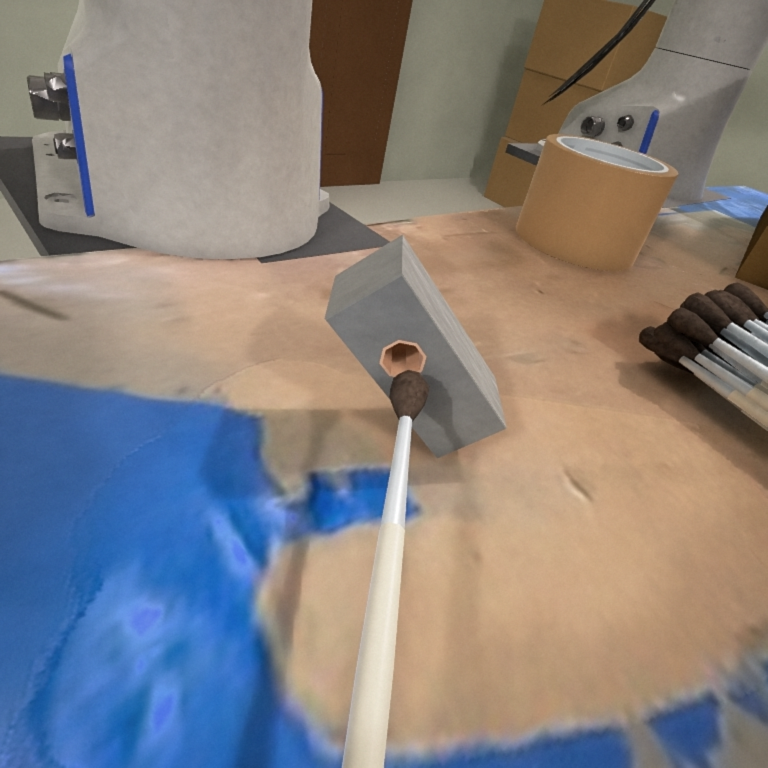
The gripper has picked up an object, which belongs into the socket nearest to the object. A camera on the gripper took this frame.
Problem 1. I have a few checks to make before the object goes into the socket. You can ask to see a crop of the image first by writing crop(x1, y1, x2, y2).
crop(300, 310, 500, 510)
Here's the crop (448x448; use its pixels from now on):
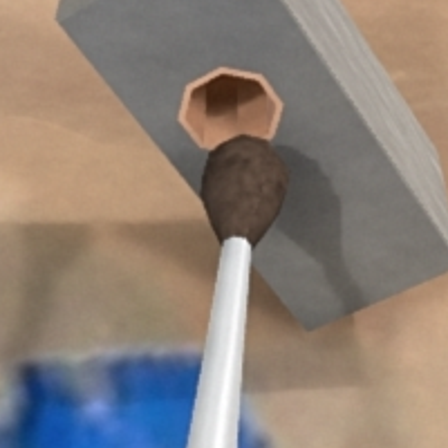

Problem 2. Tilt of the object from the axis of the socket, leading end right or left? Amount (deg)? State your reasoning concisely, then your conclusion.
Leading end at [248, 152]
30 mm back along its center line: [229, 303]
If it were straight, that would be at [249, 293]
The difference has a component of 20.2 px left
At about 8.09 px/mm, that's 20.2 / 8.09 = 2.5 mm
Its back end leans asin(2.5 / 30) = 5° that way, so its leading end points right
=> right, 5°

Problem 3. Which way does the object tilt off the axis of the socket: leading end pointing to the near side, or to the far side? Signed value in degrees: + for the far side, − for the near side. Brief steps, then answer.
Leading end at [248, 152]
30 mm back along its center line: [229, 303]
If it were straight, that would be at [249, 293]
The difference has a component of 10.1 px to the far side
At about 5.98 px/mm, that's 10.1 / 5.98 = 1.7 mm
Its back end leans asin(1.7 / 30) = 3° that way, so its leading end points to the near side
=> -3

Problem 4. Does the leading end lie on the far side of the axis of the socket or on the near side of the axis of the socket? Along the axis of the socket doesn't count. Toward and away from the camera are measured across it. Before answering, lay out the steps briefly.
Leading end at [248, 152], socket at [230, 112]
Gap along the axis ≈ 7.6 mm
Pushed straight in, it lands at [248, 122]
Its miss has a component of 10.2 px to the far side
Scale that way ≈ 5.6 px/mm
Offset = 10.2 / 5.6 = 1.8 mm
=> far side
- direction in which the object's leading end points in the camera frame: [0.12, -0.63, 0.76]
